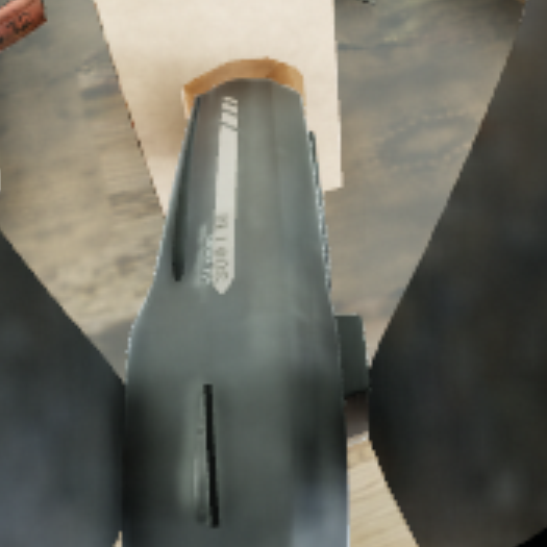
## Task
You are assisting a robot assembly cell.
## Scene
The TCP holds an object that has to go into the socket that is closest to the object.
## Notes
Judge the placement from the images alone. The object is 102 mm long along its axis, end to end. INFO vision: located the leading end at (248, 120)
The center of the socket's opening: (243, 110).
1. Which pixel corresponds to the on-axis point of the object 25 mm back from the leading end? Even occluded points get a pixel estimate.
(248, 199)

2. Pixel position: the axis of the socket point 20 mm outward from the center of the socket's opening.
(262, 169)

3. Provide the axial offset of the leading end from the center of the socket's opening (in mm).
4.8

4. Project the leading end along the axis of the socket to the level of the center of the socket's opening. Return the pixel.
(244, 107)

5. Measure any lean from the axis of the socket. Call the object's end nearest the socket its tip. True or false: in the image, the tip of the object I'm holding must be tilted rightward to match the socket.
False

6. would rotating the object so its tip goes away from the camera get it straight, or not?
no

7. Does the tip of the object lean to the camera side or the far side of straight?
It leans to the far side, by 5°.

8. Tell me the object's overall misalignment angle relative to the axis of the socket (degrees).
12
